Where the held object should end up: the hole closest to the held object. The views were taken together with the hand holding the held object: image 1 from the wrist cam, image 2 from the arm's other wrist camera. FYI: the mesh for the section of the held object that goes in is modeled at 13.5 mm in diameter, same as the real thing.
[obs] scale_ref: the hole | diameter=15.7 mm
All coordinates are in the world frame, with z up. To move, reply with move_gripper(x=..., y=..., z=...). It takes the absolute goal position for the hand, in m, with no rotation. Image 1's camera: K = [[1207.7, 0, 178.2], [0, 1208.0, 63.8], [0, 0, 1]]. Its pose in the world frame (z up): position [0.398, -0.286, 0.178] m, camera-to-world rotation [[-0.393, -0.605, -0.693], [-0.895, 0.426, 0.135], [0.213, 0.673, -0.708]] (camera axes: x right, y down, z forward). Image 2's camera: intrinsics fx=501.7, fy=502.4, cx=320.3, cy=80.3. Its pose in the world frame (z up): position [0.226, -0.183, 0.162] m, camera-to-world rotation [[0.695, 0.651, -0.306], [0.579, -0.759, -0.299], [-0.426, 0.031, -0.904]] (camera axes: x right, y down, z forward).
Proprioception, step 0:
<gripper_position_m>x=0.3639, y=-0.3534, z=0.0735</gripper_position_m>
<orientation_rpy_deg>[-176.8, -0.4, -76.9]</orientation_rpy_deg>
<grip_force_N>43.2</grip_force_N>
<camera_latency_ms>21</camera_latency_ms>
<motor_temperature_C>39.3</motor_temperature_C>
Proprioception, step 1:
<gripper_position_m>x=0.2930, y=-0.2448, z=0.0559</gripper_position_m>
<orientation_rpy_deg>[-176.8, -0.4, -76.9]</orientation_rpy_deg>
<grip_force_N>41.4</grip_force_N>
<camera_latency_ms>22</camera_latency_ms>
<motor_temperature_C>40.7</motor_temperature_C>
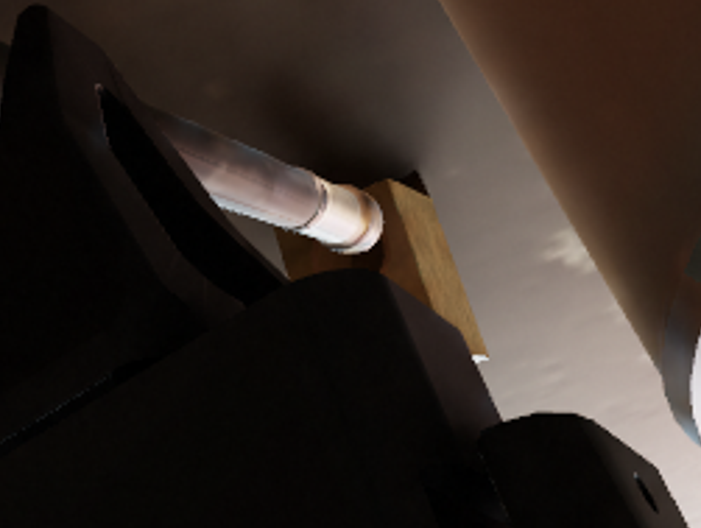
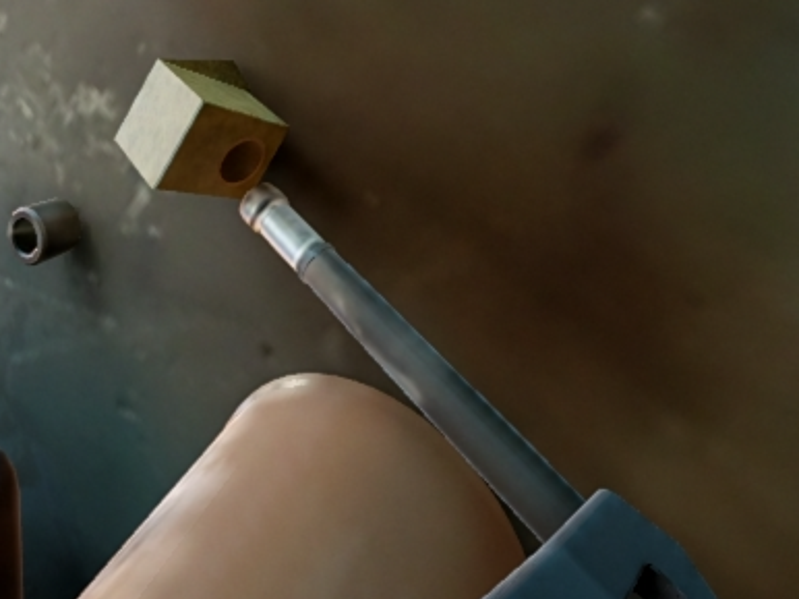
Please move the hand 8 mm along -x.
move_gripper(x=0.2850, y=-0.2448, z=0.0559)
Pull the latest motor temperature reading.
40.7 C
